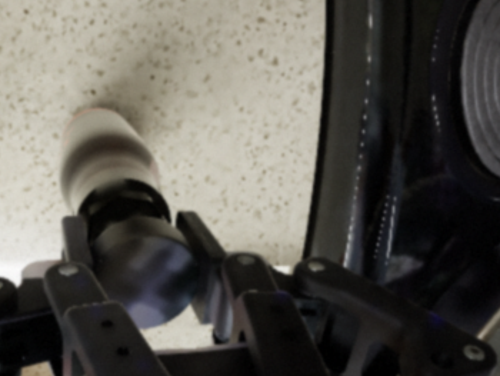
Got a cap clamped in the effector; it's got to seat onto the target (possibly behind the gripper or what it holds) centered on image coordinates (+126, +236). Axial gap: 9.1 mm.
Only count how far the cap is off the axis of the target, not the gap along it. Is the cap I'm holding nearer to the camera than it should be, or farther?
It's farther than it should be.
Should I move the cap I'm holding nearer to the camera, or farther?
I should move it nearer.
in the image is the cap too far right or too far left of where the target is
too far right
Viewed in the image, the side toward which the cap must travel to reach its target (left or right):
Left
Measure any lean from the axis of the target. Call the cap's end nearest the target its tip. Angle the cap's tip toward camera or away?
away
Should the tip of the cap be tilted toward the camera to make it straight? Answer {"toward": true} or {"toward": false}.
{"toward": false}
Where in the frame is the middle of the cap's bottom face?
(137, 263)
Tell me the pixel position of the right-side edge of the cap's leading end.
(188, 246)
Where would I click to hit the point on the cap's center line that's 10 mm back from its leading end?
(144, 281)
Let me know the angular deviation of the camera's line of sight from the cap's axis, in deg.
33.4 degrees
